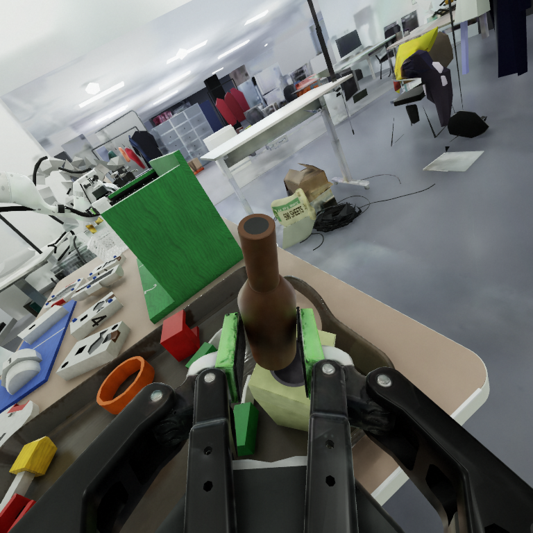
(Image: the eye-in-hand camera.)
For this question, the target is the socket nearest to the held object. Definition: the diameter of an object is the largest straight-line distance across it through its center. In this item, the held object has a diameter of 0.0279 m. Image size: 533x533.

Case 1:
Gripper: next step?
Tilt the held object's tail end 2.5 degrees further from the camera, pivoting on its leading end. Shift the held object 11 mm to the right. Then push it straight in.
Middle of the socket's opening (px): (293, 360)
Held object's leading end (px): (274, 348)
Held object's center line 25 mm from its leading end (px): (271, 329)
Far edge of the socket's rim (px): (289, 340)
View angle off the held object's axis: 24.0 degrees
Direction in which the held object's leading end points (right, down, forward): [0.08, 0.64, 0.77]
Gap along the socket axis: 24 mm
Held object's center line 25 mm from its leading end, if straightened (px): (269, 328)
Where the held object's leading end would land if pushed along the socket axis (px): (277, 364)
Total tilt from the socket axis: 3.1 degrees
